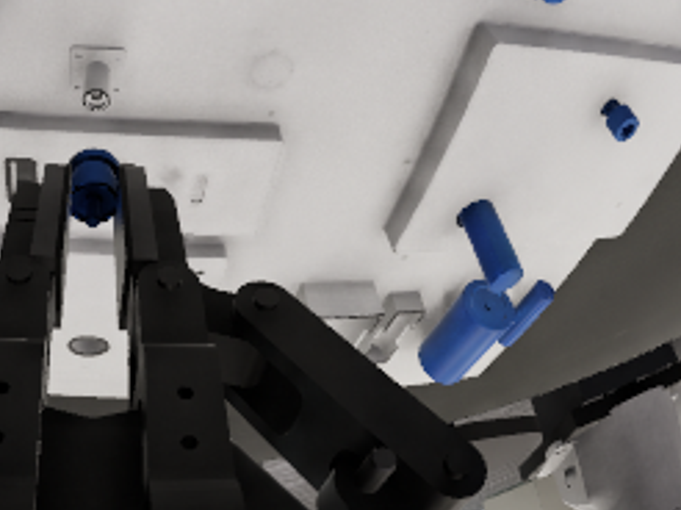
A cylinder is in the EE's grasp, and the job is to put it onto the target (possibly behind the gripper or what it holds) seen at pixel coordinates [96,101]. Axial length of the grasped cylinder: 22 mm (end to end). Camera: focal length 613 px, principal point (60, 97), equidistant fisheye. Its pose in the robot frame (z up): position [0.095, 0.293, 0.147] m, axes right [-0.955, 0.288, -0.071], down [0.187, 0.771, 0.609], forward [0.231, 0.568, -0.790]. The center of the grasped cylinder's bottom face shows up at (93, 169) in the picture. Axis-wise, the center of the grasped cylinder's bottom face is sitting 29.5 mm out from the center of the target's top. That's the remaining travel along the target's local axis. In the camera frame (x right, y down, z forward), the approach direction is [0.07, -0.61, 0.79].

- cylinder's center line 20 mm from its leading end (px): (92, 216)
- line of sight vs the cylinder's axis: 34°
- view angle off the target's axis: 38°
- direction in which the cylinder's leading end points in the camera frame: [0.05, -0.46, 0.88]
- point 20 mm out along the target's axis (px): (94, 145)
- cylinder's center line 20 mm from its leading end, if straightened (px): (90, 226)
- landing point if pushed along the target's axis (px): (96, 101)
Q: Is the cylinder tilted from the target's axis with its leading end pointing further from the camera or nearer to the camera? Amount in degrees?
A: further, 10°
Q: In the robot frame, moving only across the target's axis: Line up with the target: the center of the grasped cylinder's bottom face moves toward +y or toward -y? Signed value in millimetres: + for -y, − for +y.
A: 0.1
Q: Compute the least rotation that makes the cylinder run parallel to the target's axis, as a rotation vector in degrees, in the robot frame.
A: [-9, 4, 0]
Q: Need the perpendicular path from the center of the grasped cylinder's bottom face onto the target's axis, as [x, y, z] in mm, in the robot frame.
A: [0.0, -0.1, 0.0]
